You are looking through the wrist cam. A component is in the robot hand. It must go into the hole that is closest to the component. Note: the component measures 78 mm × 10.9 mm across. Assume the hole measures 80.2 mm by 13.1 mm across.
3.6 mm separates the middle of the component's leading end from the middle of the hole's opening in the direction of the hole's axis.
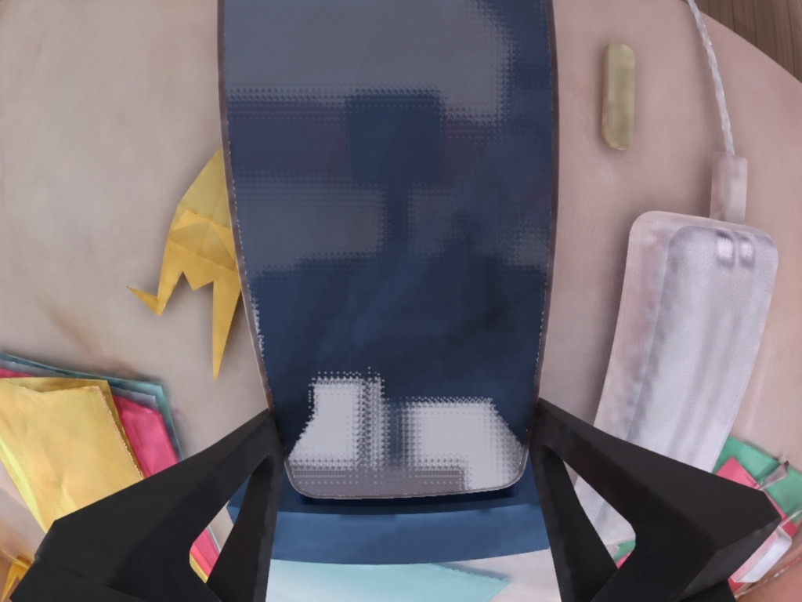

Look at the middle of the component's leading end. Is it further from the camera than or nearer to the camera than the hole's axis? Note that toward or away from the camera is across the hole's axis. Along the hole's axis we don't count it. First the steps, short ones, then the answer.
Leading end at [407, 489], hole at [407, 492]
Gap along the axis ≈ 3.6 mm
Pushed straight in, it lands at [408, 496]
Its miss has a component of 4.1 px nearer to the camera
Scale that way ≈ 1.98 px/mm
Offset = 4.1 / 1.98 = 2.1 mm
=> Nearer

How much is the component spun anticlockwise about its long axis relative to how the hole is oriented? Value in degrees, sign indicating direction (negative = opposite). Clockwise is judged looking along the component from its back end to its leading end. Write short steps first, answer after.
Across its leading end, its midline runs from [307, 490] to [507, 480]
Matched to the hole, that would run from [307, 490] to [507, 480]
So it's rolled about 0°
=> 0

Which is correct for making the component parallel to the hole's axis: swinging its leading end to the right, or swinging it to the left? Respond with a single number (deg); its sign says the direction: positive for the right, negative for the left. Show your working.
Leading end at [407, 489]
50 mm back along its center line: [401, 366]
If it were straight, that would be at [404, 359]
The difference has a component of 3.0 px to the left
At about 3.66 px/mm, that's 3.0 / 3.66 = 0.8 mm
Its back end leans asin(0.8 / 50) = 1° that way, so its leading end points to the right
=> -1

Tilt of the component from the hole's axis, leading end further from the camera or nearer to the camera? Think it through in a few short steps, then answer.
If it were straight, the component would be seen about 45° from end-on
It's seen about 41° from end-on
Its back end leans 45 - 41 = 4° nearer to the camera, so its leading end points further from the camera
=> Further
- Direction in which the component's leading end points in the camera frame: [0.04, 0.93, 0.37]
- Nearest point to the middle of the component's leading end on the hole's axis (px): [406, 485]
